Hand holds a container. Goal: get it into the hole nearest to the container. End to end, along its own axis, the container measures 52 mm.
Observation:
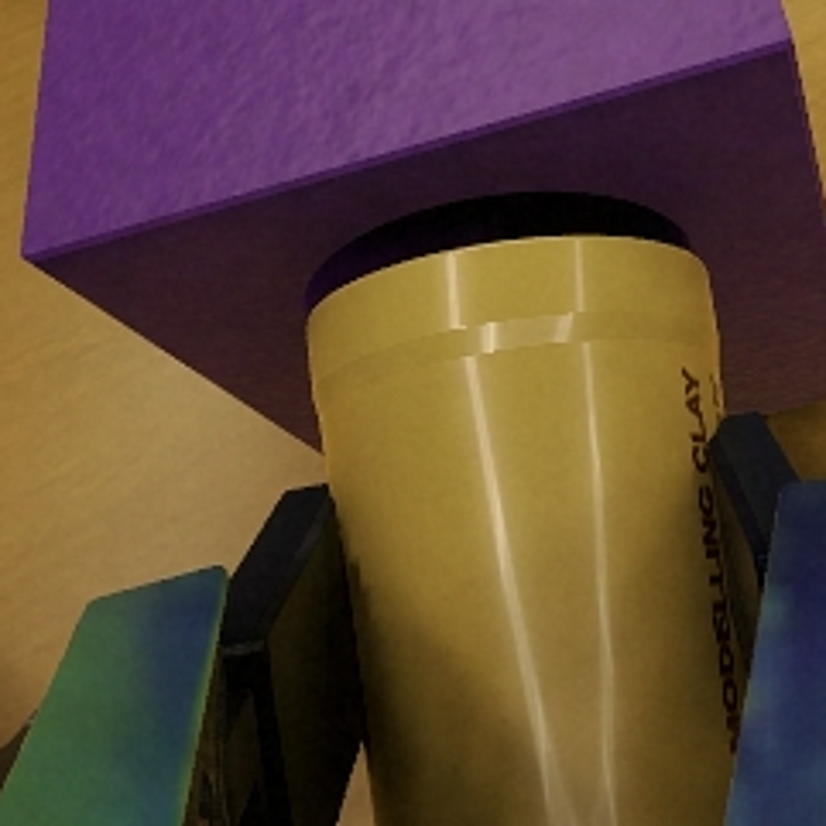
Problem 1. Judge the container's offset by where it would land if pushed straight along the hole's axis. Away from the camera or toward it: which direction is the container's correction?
Away from the camera.

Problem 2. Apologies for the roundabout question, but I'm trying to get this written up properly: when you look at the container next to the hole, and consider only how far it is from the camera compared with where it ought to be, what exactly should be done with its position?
Move it farther from the camera

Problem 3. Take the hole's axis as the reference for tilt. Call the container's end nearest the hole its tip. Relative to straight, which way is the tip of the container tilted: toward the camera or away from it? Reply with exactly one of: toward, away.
toward

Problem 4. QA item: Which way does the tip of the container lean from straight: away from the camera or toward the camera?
The tip leans 8.3° toward the camera.
